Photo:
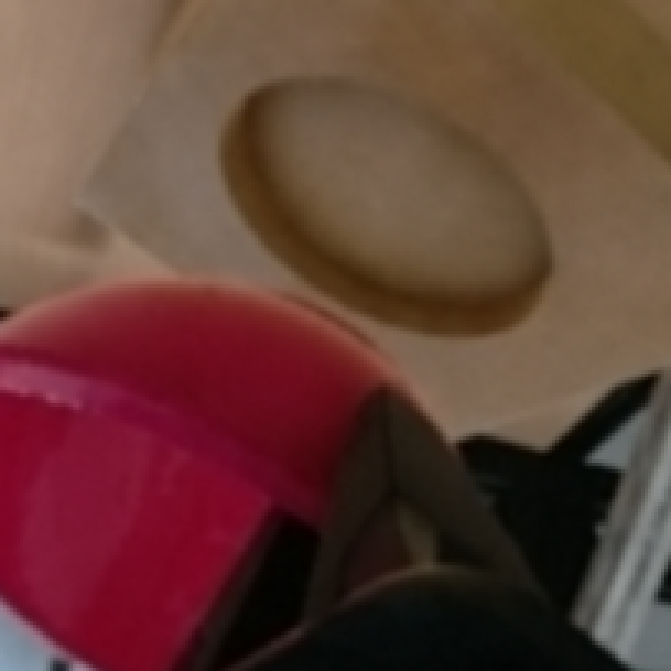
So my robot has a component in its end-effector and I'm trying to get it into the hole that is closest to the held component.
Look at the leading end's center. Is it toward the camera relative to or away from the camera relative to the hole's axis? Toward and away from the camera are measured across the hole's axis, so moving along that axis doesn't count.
Away

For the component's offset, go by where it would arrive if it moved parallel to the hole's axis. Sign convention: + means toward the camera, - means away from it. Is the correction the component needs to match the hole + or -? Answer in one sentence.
The correction is +.

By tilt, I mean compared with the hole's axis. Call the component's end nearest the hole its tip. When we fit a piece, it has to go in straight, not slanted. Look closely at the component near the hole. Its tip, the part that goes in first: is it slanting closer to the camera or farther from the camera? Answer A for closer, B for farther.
B

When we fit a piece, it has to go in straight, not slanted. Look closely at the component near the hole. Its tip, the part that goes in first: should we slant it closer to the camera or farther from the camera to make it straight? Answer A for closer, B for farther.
A
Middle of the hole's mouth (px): [378, 219]
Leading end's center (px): [295, 388]
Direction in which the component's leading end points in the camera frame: [0.41, -0.75, 0.52]
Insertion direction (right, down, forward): [0.44, -0.81, 0.39]
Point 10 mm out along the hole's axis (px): [357, 255]
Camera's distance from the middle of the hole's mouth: 20.5 cm
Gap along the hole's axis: 36.1 mm
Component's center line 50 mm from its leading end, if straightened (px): [164, 617]
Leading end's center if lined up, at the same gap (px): [295, 360]
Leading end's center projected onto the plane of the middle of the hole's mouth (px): [375, 250]
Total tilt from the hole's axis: 8.5 degrees
